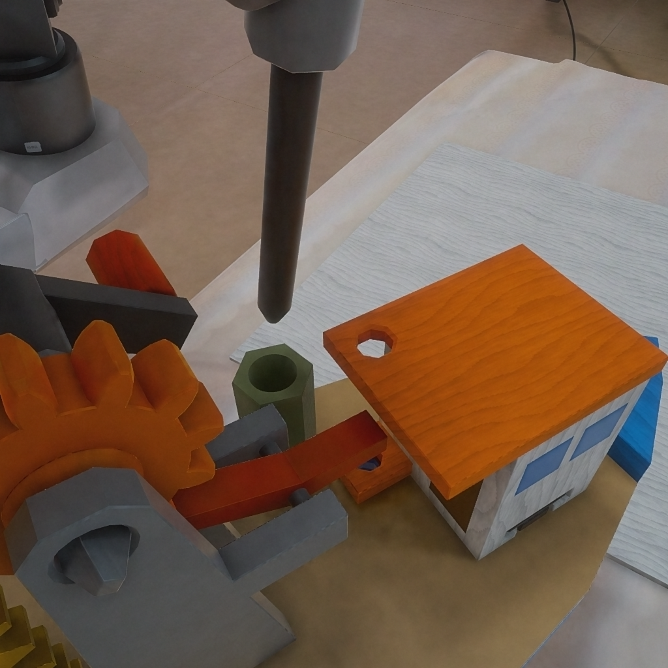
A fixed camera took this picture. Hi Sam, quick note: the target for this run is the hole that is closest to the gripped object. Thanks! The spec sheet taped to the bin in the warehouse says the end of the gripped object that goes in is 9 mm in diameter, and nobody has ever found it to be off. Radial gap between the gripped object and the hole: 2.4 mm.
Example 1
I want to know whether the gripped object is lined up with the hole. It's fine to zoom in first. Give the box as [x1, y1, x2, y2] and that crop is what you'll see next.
[200, 150, 440, 390]
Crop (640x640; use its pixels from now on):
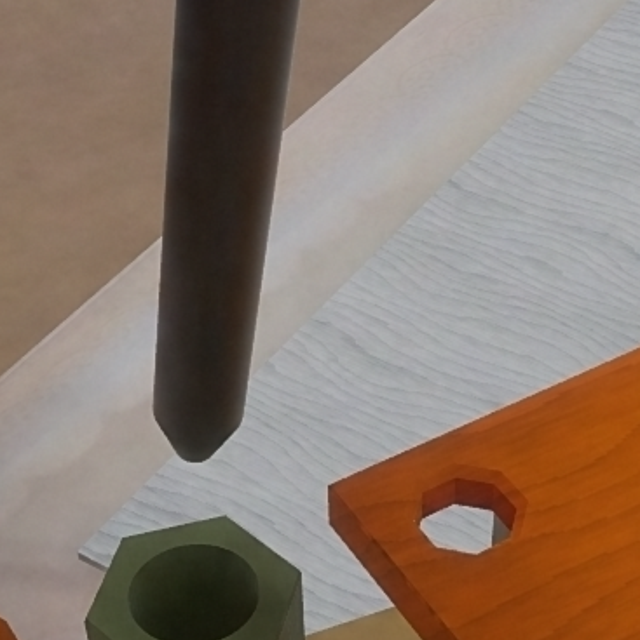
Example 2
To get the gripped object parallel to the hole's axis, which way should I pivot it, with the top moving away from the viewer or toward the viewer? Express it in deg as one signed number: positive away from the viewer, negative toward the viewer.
+11
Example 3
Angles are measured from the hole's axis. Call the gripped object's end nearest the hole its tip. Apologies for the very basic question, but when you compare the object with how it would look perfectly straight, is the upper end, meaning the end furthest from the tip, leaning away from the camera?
No
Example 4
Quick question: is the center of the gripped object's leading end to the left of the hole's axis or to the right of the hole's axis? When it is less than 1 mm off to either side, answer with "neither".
right
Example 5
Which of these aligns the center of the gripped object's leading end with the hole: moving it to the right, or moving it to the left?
left
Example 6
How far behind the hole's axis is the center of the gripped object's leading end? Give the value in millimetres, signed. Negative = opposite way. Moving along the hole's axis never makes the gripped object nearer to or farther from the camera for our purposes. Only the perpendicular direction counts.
+7
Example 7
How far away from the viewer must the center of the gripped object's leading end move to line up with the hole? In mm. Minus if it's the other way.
-7
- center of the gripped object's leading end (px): (194, 447)
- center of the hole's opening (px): (193, 593)
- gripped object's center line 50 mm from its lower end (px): (230, 82)
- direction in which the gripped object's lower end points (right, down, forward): [-0.14, 0.54, 0.83]
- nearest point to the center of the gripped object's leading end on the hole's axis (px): (181, 497)
